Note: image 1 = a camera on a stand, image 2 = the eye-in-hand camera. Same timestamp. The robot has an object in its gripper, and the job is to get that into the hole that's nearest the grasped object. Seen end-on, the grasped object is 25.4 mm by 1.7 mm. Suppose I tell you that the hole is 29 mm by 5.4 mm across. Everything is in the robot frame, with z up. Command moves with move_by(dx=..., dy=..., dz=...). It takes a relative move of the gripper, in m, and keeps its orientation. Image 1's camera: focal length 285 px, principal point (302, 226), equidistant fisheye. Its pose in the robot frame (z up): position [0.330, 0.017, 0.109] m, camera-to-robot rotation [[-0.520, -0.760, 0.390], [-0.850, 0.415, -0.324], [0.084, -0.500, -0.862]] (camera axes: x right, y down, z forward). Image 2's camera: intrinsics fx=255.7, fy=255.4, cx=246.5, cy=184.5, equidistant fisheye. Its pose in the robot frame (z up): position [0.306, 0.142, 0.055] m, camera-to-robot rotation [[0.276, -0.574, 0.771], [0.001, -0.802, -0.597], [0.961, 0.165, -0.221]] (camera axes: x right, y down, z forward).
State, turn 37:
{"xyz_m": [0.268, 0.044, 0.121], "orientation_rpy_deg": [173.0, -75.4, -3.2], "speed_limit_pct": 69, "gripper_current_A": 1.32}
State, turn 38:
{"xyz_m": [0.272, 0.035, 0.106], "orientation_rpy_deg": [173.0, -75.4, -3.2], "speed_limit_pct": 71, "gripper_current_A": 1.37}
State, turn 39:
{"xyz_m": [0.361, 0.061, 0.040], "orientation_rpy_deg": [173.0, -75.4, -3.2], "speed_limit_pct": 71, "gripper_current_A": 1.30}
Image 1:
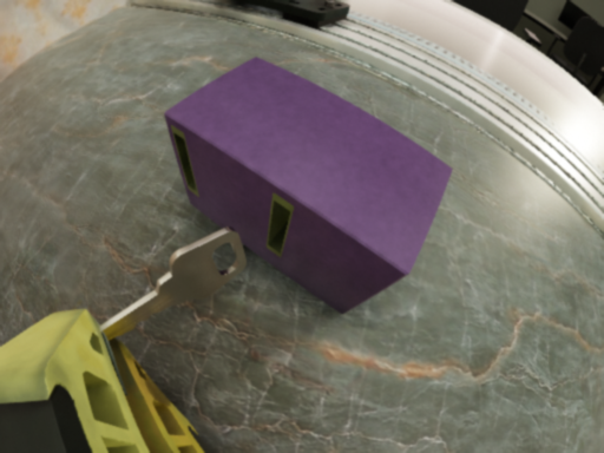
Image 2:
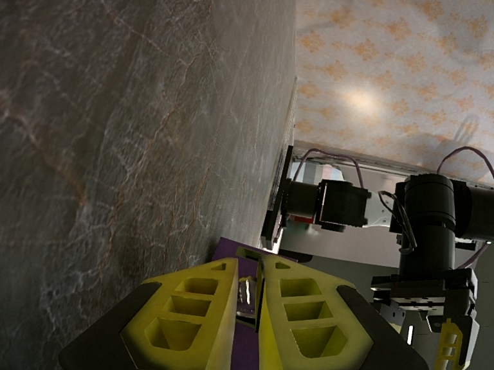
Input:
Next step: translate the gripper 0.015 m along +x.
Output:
move_by(dx=0.015, dy=0.000, dz=0.000)
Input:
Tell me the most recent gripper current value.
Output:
1.30 A
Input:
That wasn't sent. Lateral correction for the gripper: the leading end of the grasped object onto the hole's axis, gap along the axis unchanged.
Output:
move_by(dx=-0.002, dy=-0.001, dz=-0.006)
